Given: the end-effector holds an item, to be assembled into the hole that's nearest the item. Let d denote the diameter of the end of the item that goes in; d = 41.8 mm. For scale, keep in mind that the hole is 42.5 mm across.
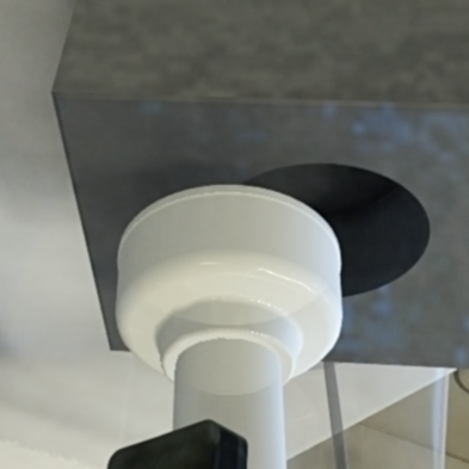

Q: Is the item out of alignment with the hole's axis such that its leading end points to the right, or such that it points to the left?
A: left
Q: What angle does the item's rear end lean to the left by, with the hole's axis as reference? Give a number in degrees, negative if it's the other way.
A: -3
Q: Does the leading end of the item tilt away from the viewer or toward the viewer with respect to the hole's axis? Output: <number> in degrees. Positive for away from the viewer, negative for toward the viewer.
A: 3
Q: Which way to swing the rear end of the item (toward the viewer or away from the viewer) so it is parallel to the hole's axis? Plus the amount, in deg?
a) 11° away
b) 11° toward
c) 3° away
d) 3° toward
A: c
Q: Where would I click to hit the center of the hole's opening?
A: (317, 237)
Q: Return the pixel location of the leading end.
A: (228, 261)
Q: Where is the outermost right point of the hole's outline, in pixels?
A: (428, 241)
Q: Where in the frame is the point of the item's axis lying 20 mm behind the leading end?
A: (227, 350)
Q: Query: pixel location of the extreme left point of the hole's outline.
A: (207, 234)
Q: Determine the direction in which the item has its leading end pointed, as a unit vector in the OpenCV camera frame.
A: [0.03, -0.74, 0.67]
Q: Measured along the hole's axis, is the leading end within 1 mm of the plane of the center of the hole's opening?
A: no
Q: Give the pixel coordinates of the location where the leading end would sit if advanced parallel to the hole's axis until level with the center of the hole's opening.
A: (230, 232)
